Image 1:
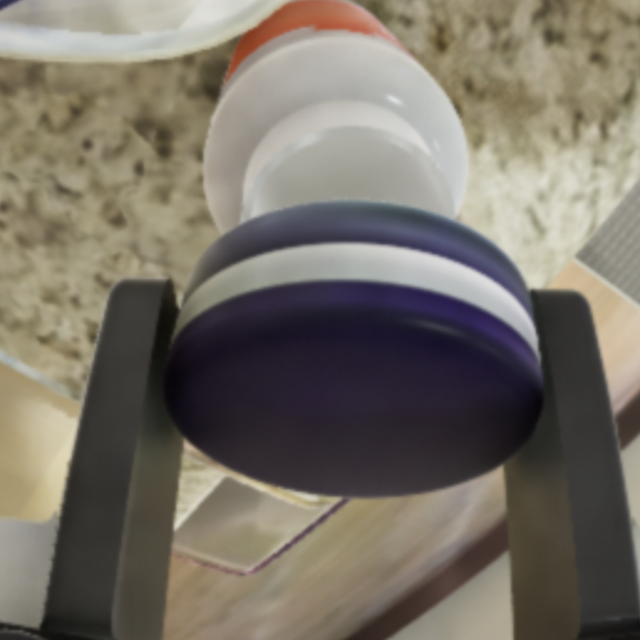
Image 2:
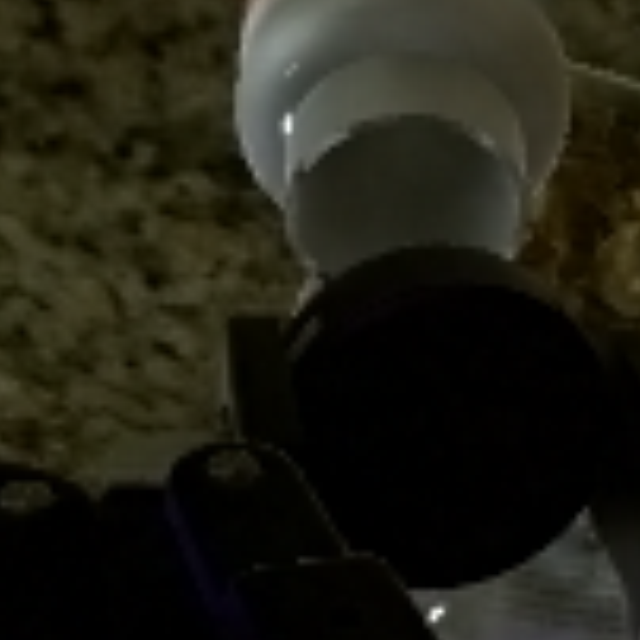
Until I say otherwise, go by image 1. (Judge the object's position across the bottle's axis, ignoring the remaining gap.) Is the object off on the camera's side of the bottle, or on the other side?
the camera's side
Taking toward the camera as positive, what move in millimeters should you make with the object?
-3.4 mm
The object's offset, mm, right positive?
-1.5 mm
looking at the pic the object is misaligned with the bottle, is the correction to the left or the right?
to the right
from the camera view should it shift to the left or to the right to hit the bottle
to the right
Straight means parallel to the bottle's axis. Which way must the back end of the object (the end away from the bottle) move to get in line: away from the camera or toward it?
Toward it
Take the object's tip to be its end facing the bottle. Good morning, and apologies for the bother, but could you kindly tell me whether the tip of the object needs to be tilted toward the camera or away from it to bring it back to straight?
Away
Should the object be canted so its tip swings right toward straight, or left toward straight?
Left
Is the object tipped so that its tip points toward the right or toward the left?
Its tip points toward the right.
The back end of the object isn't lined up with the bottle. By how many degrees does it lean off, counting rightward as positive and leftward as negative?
-12°
